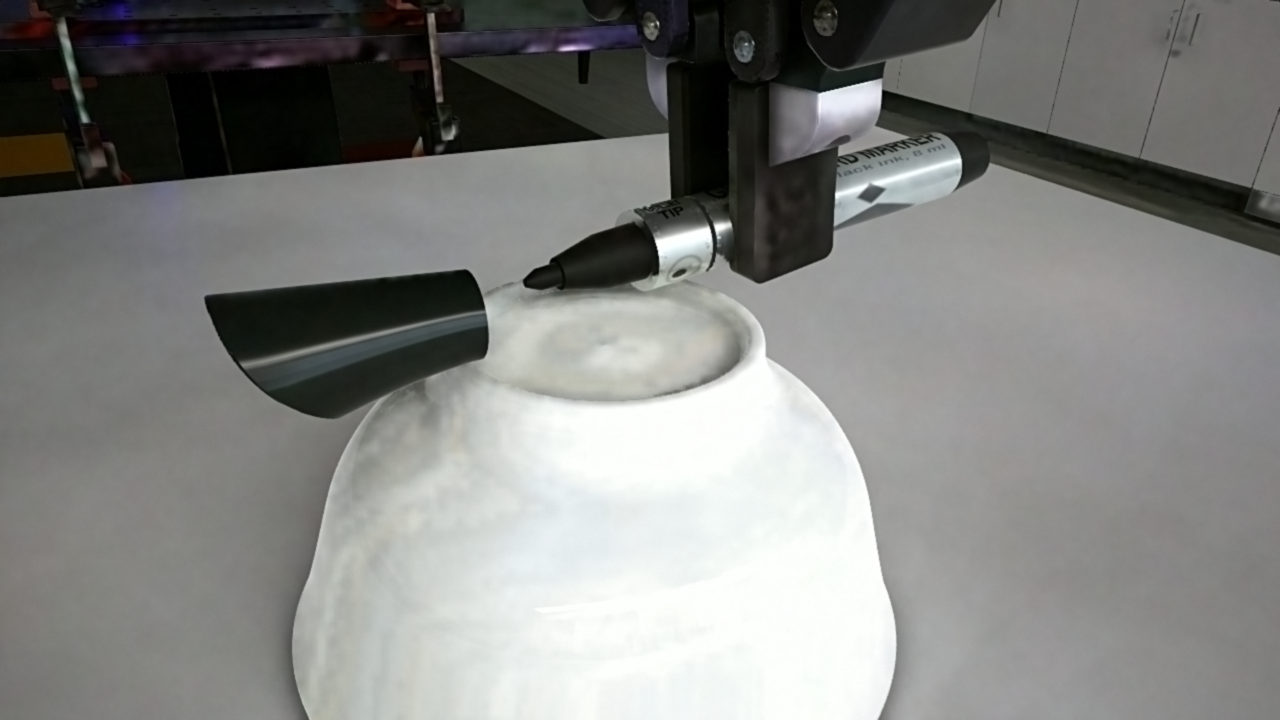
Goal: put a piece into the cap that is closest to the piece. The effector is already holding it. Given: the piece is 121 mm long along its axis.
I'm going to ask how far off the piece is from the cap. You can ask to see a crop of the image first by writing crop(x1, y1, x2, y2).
crop(360, 120, 690, 450)
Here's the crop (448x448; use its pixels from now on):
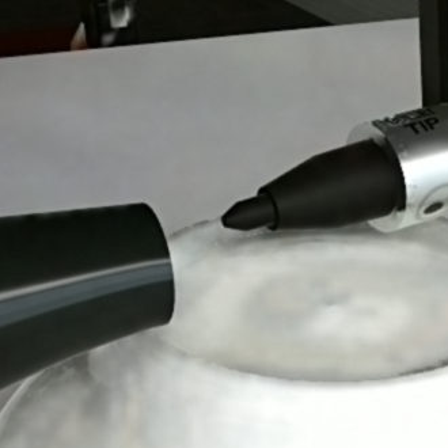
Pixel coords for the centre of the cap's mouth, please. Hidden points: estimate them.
[152, 264]
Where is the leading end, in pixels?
[221, 222]
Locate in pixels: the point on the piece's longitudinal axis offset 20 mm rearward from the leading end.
[351, 185]
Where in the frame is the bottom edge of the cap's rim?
[162, 317]
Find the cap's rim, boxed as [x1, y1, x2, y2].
[134, 210, 171, 317]
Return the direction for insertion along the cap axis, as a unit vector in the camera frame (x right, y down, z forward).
[-0.87, 0.19, -0.45]
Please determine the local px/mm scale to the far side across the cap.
2.3
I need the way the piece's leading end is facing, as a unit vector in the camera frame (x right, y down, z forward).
[-0.83, 0.30, -0.48]
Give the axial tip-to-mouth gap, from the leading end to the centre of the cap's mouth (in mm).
10.6 mm
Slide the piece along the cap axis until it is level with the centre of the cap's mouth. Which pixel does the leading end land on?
[143, 235]
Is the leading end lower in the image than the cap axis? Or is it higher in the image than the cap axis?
higher
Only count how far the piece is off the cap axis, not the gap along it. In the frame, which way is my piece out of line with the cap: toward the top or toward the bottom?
top
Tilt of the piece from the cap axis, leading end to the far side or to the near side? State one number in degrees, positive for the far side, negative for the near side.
-2.9
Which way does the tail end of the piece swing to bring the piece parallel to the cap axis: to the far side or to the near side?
near side
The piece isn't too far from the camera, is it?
Yes, it is.
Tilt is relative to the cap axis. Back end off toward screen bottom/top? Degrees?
Toward screen top, 6.2°
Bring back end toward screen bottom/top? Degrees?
Toward screen bottom, 6.2°
